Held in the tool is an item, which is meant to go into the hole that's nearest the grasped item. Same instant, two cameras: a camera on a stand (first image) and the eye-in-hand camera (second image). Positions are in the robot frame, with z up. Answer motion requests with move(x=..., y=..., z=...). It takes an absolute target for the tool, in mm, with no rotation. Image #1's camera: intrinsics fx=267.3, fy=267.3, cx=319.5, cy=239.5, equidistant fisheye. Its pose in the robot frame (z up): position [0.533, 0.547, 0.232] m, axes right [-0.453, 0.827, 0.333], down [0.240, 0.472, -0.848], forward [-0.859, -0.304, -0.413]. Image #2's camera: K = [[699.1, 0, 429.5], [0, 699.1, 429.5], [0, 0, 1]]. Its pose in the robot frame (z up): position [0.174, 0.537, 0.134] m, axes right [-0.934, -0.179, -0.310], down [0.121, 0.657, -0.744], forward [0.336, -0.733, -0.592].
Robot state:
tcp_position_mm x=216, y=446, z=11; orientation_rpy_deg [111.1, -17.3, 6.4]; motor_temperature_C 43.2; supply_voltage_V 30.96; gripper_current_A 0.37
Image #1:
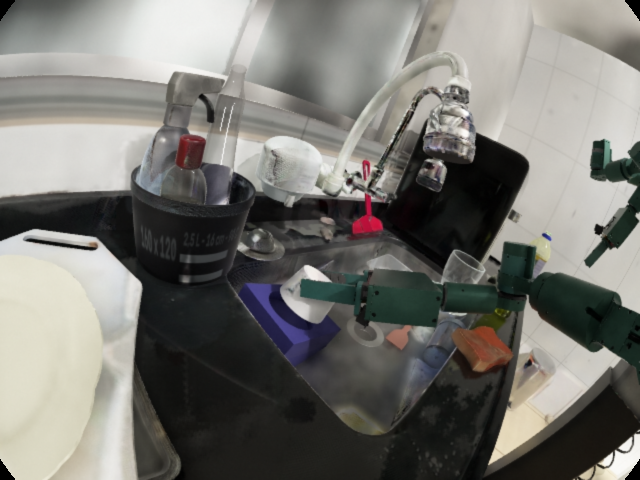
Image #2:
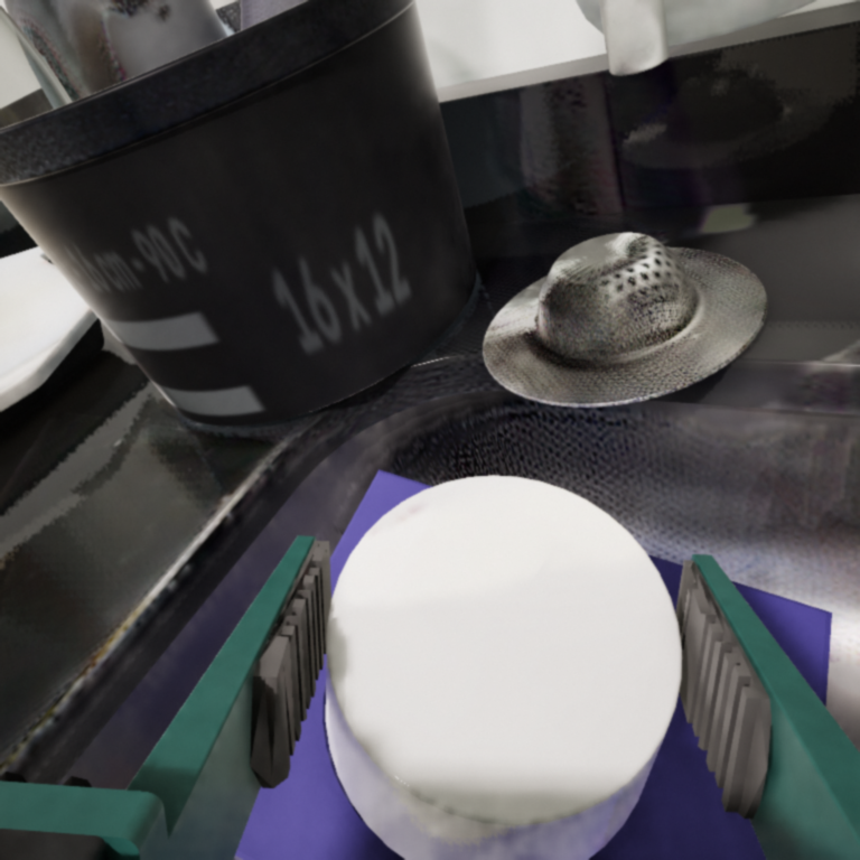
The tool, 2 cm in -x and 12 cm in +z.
move(x=196, y=446, z=131)
